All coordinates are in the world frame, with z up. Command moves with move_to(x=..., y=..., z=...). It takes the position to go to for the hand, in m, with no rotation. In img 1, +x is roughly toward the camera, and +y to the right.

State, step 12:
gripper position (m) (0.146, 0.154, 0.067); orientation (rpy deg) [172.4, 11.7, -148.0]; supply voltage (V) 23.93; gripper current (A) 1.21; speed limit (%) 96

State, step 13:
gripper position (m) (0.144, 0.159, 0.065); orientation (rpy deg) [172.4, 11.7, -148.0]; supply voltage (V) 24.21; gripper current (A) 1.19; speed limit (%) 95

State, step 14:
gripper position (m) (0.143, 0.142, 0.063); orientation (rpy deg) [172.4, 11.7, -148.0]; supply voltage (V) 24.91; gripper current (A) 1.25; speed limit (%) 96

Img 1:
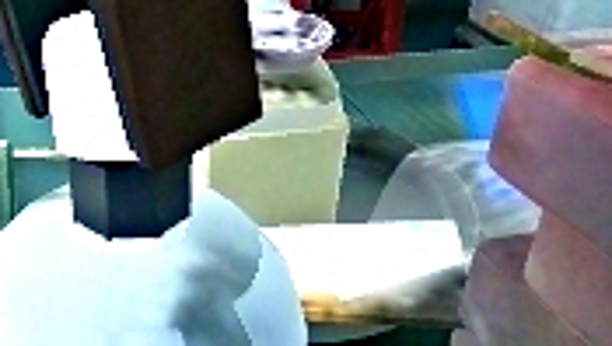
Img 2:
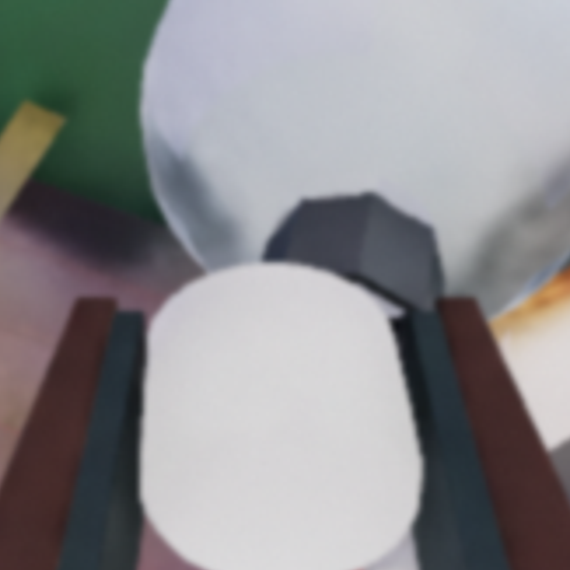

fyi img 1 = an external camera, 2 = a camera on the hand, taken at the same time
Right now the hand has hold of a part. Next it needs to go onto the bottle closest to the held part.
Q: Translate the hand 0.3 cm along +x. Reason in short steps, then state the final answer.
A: Now at (0.143, 0.142, 0.063)
Move by (0.003, 0.000, 0.000)
x: 0.143 + 0.003 = 0.146
y: 0.142 + 0.000 = 0.142
z: 0.063 + 0.000 = 0.063
Answer: move_to(x=0.146, y=0.142, z=0.063)
